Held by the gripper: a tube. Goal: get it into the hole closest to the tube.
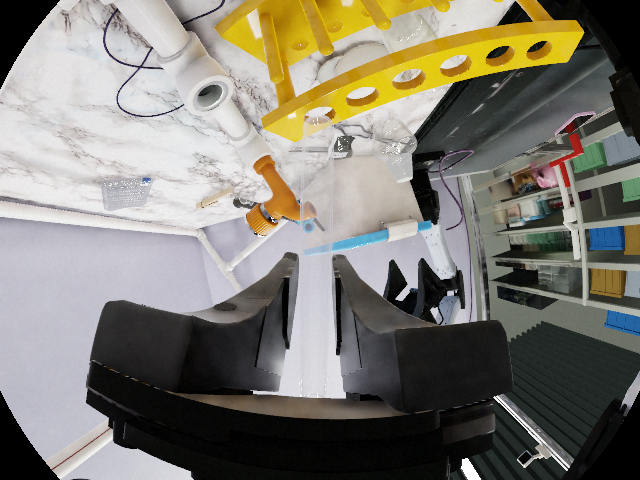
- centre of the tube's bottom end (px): [318, 115]
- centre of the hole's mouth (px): [319, 116]
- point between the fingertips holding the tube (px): [315, 248]
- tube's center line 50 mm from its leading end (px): [316, 191]
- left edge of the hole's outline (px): [304, 120]
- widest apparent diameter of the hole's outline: 33 px
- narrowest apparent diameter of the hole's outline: 16 px
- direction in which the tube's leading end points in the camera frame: [0.02, -1.00, -0.07]
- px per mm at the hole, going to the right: 1.5
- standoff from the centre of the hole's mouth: 4.7 mm
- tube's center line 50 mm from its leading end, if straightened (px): [337, 187]
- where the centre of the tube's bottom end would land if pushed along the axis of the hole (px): [317, 109]
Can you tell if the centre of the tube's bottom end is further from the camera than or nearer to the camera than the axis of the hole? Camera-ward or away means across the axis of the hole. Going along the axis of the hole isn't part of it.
nearer
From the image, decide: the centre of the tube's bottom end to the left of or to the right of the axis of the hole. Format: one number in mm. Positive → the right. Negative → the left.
-0.6
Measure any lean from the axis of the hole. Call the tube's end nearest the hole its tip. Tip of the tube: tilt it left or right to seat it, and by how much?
Left by 14°
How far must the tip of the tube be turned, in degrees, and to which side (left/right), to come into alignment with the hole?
14 degrees, left
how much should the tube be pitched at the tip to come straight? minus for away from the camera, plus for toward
-5°
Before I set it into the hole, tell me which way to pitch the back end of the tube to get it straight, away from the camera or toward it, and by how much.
Toward the camera by 5°
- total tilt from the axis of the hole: 15°
